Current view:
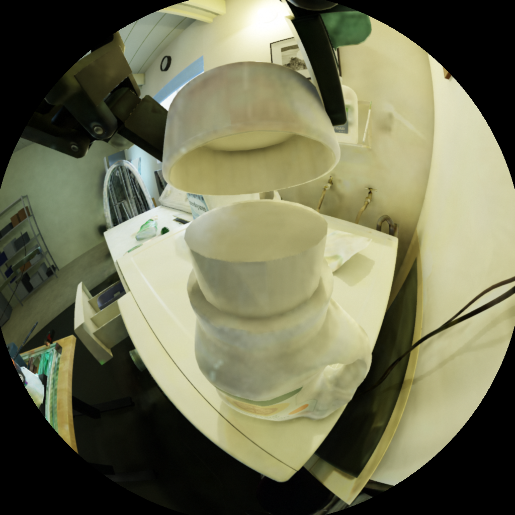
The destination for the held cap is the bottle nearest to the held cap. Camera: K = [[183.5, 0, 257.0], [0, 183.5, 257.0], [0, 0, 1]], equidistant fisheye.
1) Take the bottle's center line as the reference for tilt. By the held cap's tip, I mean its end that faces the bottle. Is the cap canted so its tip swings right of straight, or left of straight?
Right

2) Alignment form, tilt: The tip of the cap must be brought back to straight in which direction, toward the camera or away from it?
The tip must be brought back 29° away from the camera.

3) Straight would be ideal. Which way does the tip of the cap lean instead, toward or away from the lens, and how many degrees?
Toward the lens, 29°

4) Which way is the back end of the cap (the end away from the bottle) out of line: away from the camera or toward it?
Away from the camera
